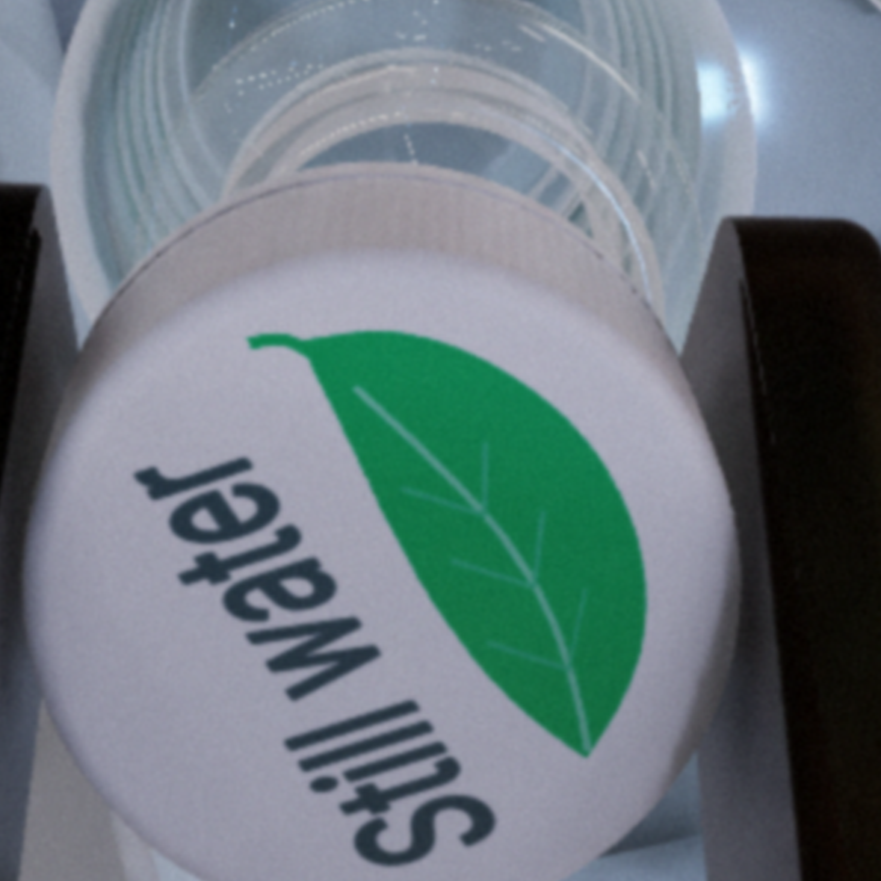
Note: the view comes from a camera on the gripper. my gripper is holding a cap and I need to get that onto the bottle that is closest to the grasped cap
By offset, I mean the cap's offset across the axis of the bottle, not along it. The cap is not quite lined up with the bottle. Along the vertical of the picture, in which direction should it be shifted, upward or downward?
Upward
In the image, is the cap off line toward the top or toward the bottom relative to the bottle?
Toward the bottom
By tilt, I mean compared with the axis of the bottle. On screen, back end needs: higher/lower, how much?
Higher, 5°
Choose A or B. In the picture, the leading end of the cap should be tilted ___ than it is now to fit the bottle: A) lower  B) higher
A
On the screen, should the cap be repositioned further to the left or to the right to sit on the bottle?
It should be repositioned further to the right.
